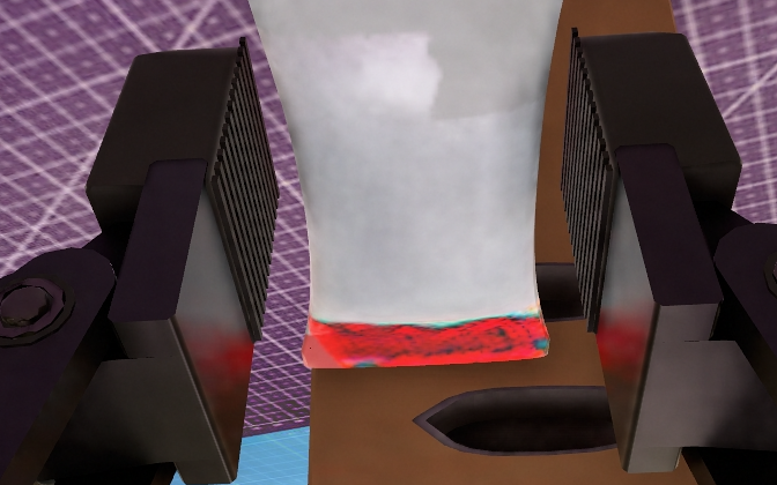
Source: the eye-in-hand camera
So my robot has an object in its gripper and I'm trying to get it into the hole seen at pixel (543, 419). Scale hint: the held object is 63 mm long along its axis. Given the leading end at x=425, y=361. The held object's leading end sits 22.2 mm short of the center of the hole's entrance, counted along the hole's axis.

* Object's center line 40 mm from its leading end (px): x=409, y=87
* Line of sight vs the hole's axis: 20°
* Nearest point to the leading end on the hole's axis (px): x=562, y=354
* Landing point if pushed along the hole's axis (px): x=427, y=426
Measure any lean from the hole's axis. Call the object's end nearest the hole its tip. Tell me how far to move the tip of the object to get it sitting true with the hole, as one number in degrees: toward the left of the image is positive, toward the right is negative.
3°
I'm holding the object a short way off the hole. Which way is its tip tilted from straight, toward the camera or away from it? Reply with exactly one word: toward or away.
toward
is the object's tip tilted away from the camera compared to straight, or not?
no
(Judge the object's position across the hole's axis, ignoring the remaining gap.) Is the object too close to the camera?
Yes.
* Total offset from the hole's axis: 15.6 mm
